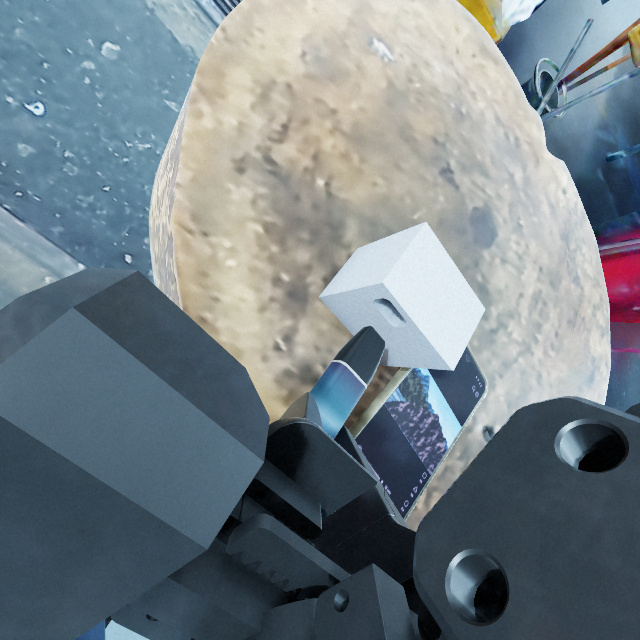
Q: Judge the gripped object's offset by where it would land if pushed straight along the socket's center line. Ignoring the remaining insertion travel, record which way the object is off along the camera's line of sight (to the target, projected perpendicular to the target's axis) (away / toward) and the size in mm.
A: Away, 2.4 mm
